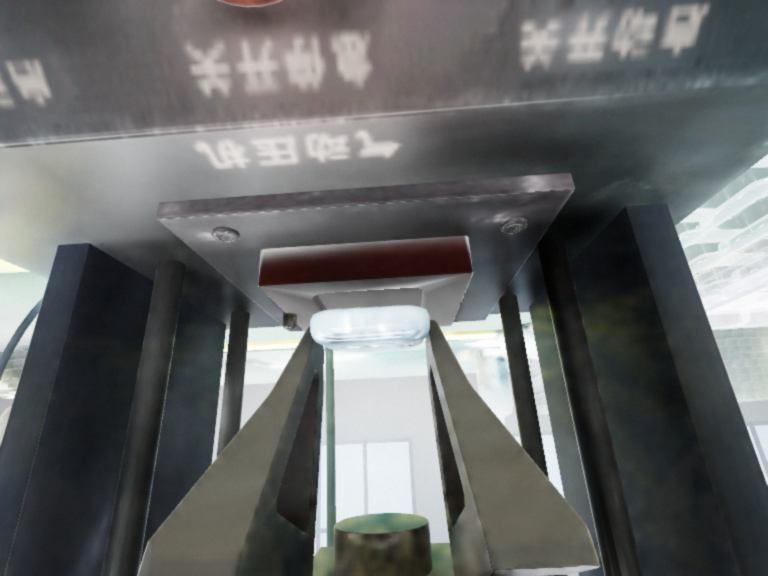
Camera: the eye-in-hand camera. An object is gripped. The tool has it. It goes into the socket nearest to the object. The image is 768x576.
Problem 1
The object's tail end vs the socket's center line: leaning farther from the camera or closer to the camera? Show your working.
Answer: If it were straight, the object would be seen about 74° from end-on
It's seen about 81° from end-on
Its tail end leans 81 - 74 = 7° farther from the camera, so its leading end points closer to the camera
Answer: Farther
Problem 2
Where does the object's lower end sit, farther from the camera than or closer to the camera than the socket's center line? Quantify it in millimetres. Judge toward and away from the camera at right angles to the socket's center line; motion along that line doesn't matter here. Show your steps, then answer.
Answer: Leading end at (372, 317), socket at (372, 310)
Gap along the axis ≈ 13.5 mm
Pushed straight in, it lands at (371, 283)
Its miss has a component of 26.7 px closer to the camera
Scale that way ≈ 0.8 px/mm
Offset = 26.7 / 0.8 = 33.4 mm
Answer: 33.4 mm closer
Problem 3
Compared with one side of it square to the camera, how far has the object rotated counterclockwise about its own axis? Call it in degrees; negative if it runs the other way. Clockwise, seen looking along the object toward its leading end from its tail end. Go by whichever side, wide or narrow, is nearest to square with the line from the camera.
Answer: +3
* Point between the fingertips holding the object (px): (373, 331)
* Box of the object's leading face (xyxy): [305, 302, 429, 328]
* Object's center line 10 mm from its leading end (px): (373, 345)
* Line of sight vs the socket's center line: 72°
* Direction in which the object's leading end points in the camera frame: [-0.05, -0.97, 0.24]
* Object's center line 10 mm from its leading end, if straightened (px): (373, 344)
